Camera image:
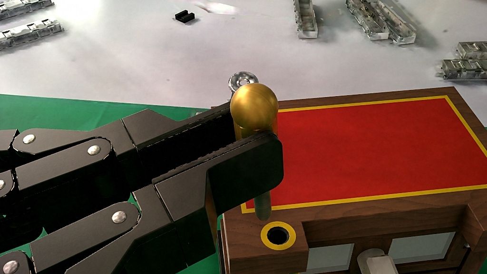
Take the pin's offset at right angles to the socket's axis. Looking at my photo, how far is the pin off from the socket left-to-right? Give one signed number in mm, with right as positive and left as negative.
-5.6 mm
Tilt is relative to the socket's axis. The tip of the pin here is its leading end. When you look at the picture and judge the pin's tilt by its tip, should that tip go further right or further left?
The tip should go further left.
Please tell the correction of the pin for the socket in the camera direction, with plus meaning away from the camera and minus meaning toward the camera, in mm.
-2.3 mm
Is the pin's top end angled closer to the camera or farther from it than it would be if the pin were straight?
It's angled closer to the camera.
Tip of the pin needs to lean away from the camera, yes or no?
No
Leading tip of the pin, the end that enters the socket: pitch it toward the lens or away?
Toward the lens
